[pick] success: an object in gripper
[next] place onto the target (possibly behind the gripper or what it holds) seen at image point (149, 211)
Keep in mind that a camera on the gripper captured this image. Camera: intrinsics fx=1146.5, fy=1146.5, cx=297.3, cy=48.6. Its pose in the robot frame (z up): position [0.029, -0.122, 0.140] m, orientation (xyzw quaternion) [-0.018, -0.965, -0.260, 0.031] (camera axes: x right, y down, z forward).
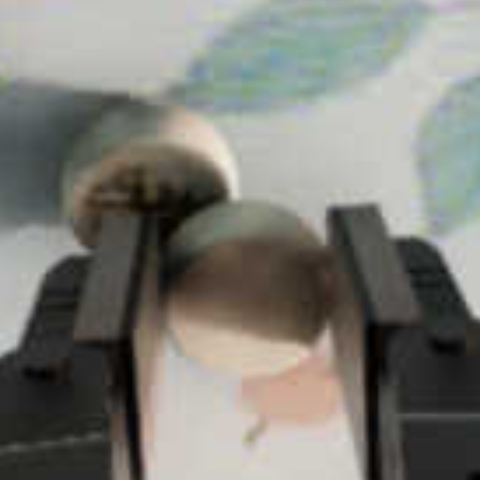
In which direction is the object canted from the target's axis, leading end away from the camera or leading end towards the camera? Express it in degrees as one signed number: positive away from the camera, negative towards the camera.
6
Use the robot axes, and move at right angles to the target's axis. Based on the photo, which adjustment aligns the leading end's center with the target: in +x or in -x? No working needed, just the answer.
+x
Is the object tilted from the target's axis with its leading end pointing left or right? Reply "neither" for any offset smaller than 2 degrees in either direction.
neither
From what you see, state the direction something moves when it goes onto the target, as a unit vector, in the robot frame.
[0.00, 0.00, -1.00]
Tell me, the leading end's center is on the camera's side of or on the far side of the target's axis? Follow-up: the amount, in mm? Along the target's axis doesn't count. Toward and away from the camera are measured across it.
Far side, 8.6 mm
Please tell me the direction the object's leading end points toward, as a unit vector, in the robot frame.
[0.00, 0.10, -0.99]
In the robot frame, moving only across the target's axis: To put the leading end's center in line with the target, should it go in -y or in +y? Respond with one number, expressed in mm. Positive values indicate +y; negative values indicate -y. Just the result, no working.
-9.5
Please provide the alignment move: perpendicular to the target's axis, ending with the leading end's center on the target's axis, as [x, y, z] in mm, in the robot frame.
[12.8, -9.5, 0.0]
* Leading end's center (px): (244, 267)
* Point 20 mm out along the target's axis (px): (142, 310)
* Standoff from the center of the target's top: 2.1 mm
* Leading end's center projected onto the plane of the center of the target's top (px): (243, 257)
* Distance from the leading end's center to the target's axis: 16.0 mm
